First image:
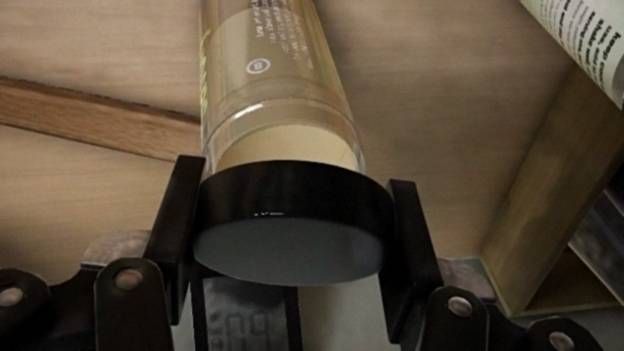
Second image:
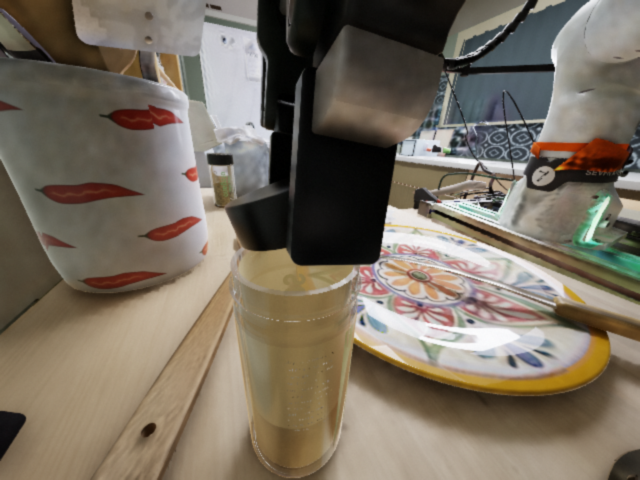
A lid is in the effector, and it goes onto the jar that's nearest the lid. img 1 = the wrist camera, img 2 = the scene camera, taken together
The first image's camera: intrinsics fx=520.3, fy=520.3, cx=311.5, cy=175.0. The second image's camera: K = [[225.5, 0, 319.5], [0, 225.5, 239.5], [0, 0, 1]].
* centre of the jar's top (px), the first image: (286, 182)
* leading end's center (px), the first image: (294, 208)
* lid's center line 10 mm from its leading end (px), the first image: (292, 245)
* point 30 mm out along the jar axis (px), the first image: (302, 269)
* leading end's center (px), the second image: (312, 215)
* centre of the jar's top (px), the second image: (297, 256)
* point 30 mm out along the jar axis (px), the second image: (297, 170)
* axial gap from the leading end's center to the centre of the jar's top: 15.0 mm
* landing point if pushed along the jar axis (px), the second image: (310, 254)
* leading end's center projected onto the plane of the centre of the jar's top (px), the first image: (286, 168)
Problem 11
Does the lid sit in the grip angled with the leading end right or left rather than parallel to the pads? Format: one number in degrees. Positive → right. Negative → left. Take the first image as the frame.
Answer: -1.0
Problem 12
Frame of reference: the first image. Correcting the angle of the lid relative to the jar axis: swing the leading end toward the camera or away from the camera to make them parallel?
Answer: away
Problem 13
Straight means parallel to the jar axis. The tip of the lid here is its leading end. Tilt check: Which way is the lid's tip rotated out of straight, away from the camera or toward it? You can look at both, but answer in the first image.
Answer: The tip is rotated 16.4° toward the camera.
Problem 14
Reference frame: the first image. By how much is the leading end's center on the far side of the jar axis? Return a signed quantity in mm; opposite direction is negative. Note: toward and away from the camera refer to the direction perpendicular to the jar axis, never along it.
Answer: -5.4
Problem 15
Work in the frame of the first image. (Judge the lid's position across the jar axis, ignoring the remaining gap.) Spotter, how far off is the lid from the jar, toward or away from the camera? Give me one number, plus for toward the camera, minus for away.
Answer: +5.4 mm
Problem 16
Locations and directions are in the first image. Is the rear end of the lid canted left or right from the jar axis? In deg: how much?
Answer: left, 12.2°
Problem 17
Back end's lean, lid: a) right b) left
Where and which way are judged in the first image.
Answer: b
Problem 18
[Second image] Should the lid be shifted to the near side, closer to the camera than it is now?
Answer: Yes
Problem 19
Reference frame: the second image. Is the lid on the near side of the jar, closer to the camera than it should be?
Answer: No
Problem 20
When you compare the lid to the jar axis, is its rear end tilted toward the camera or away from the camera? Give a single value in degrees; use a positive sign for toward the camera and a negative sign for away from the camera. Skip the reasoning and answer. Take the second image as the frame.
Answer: -3.3
